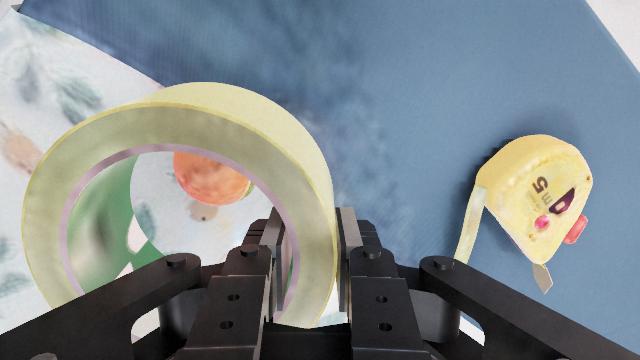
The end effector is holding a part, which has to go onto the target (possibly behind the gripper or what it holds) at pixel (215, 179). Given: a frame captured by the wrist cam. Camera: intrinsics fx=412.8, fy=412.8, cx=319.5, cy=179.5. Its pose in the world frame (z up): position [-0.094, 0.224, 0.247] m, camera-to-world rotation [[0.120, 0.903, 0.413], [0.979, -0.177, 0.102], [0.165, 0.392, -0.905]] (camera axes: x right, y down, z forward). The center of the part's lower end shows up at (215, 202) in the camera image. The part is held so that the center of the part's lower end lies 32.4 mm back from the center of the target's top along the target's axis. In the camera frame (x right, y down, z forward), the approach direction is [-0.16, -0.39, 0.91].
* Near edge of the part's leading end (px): (234, 85)
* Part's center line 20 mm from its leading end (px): (203, 222)
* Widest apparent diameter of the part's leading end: 243 px
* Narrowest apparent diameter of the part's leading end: 214 px
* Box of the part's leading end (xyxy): [96, 81, 333, 301]
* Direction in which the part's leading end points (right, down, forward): [0.01, -0.35, 0.94]
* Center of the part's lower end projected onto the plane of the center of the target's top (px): (219, 174)

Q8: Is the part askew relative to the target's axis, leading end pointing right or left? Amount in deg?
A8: 10 degrees right

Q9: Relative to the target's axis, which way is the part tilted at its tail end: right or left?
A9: Left

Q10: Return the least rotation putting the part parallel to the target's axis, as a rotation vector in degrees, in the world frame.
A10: [-9, 4, 0]

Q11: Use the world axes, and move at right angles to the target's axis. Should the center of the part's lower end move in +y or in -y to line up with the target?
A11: -y

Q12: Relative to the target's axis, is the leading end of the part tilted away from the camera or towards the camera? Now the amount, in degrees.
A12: 1 degree away

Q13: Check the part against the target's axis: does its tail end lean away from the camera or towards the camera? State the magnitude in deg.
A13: 1 degree towards

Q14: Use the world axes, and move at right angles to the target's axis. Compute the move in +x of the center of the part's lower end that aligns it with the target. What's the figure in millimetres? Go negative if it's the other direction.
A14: 2.2

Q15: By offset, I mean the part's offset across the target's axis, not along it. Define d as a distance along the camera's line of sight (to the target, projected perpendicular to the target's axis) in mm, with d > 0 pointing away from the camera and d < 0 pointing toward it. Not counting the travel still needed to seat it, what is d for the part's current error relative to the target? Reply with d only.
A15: -2.8

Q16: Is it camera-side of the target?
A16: Yes.

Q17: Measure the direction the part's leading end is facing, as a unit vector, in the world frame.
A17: [0.08, 0.16, -0.98]

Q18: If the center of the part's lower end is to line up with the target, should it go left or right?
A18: Left
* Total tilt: 10 degrees
